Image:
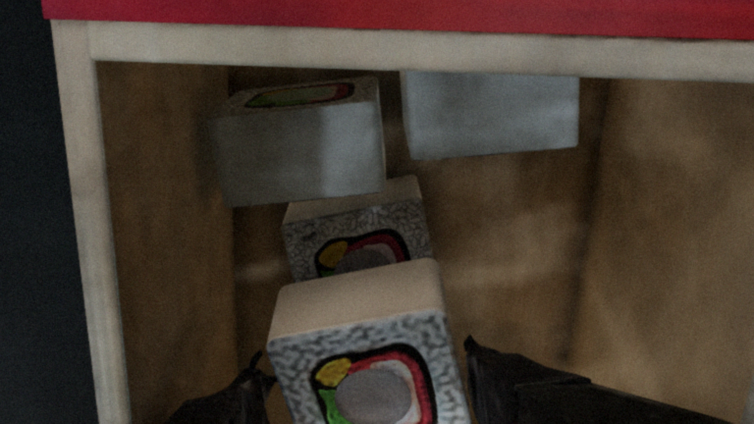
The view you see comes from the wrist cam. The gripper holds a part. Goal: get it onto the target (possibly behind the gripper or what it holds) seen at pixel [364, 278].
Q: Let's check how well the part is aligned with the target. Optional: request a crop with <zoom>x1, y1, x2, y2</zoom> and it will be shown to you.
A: <zoom>170, 44, 550, 424</zoom>
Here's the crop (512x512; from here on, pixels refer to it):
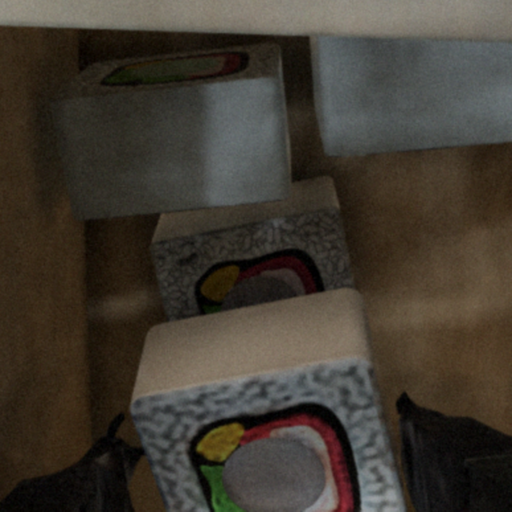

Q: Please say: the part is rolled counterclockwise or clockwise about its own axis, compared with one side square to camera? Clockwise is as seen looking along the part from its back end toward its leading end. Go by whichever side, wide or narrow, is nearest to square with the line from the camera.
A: Counterclockwise

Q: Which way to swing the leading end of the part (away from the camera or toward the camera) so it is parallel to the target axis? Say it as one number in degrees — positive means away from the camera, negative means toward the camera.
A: +8

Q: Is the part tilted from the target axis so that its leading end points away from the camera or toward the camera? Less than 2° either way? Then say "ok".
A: Toward

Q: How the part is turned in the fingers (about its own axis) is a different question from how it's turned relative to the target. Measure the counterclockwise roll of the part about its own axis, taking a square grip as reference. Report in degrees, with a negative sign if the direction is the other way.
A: +10

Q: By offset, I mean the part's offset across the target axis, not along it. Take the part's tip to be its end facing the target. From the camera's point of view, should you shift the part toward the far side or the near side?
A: The near side
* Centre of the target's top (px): [261, 316]
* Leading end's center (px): [275, 388]
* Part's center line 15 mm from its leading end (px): [275, 447]
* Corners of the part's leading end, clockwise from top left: [142, 322], [360, 279], [397, 449], [200, 484]
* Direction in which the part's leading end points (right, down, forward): [0.00, -0.47, 0.88]
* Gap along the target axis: 16 mm
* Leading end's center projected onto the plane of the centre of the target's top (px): [274, 346]
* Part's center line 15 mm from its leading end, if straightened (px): [276, 436]
